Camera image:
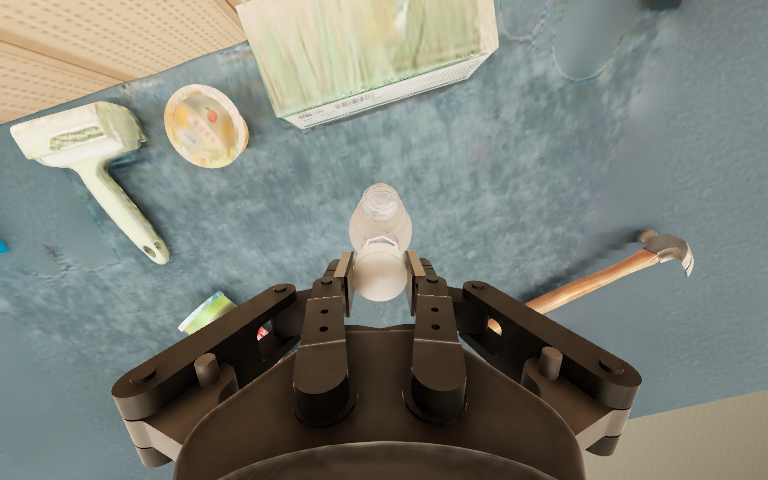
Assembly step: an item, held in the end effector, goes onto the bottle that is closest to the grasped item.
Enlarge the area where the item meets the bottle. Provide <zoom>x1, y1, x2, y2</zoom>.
<zoom>340, 230, 440, 330</zoom>
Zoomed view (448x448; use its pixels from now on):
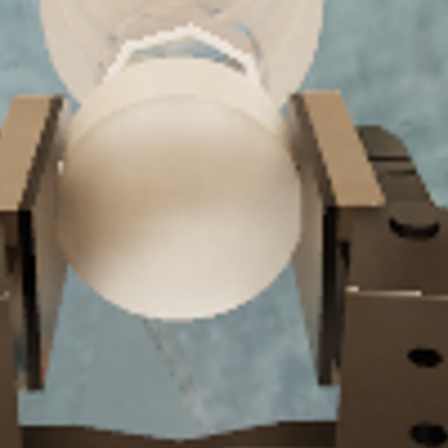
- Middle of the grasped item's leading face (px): [178, 165]
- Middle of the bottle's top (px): [181, 110]
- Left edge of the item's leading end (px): [62, 164]
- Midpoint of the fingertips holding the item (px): [178, 179]
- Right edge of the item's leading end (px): [293, 165]
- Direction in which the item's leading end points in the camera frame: [-0.01, -0.33, 0.94]
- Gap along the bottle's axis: 11 mm
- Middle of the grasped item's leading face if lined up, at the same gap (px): [181, 138]
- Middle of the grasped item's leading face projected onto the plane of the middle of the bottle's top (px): [178, 135]

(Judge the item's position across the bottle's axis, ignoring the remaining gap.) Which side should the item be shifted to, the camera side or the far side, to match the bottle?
The camera side, 4 mm.

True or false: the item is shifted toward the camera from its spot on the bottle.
False
